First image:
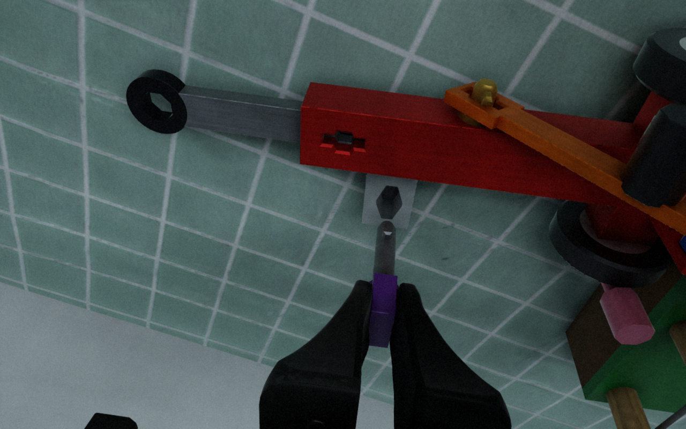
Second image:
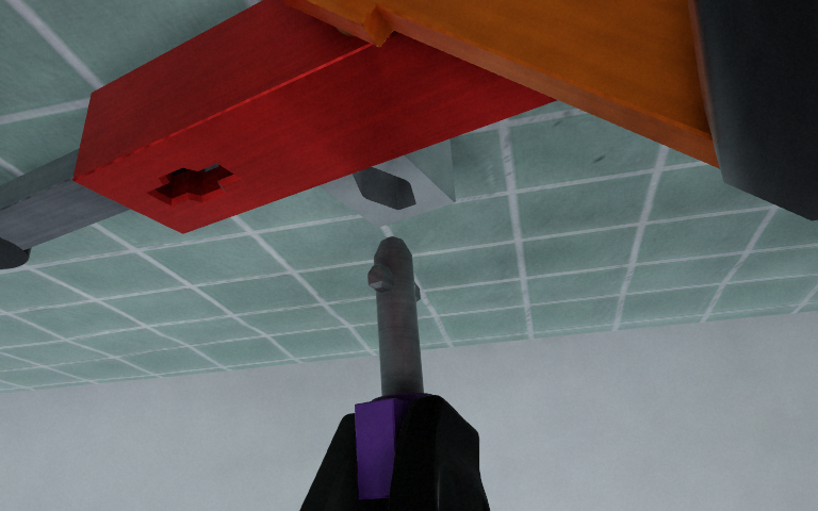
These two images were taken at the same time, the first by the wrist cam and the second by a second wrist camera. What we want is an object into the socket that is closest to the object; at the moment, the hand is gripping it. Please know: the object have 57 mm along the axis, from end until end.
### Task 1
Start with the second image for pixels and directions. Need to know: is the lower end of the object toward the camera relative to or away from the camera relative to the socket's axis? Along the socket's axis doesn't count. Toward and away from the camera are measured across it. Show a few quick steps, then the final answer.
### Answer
The second image: leading end at x=391, y=237, socket at x=385, y=189
The first image: leading end at x=387, y=223, socket at x=389, y=203
Let g be the gap along the axis, d the offset away from the second image's camera, and s the offset to the right in the second image
s ≈ 0.9 mm
In the second image it looks 11.2 mm out along the axis: 0.85 g + 0.52 d = 11.2
In the first image it looks -0.3 mm across the axis (right is positive): -0.57 d + 0.82 s = -0.3
Solving: g = 12.1 mm, d = 1.8 mm
=> away
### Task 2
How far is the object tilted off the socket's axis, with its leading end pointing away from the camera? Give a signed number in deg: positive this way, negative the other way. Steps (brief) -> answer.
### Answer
If it were straight, the object would be seen about 63° from end-on
It's seen about 66° from end-on
Its back end leans 66 - 63 = 3° away from the camera, so its leading end points toward the camera
=> -3
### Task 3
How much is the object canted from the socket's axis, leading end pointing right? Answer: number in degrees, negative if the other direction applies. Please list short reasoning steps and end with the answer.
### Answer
Leading end at x=391, y=237
30 mm back along its center line: x=400, y=364
If it were straight, that would be at x=396, y=362
The difference has a component of 4.2 px right
At about 4.65 px/mm, that's 4.2 / 4.65 = 0.9 mm
Its back end leans asin(0.9 / 30) = 2° that way, so its leading end points left
=> -2
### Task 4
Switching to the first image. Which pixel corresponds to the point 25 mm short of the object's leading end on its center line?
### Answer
x=384, y=265
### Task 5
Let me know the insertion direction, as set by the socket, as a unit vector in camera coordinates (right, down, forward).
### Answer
[0.12, -0.66, 0.75]
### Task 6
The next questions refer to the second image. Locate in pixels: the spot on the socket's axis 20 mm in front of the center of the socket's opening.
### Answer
x=388, y=265
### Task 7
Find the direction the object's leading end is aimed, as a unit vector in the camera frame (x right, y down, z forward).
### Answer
[-0.08, -0.92, 0.38]
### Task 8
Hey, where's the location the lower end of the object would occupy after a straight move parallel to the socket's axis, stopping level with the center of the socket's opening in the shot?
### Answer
x=389, y=193
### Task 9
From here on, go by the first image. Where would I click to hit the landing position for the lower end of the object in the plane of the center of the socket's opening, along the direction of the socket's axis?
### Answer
x=388, y=206
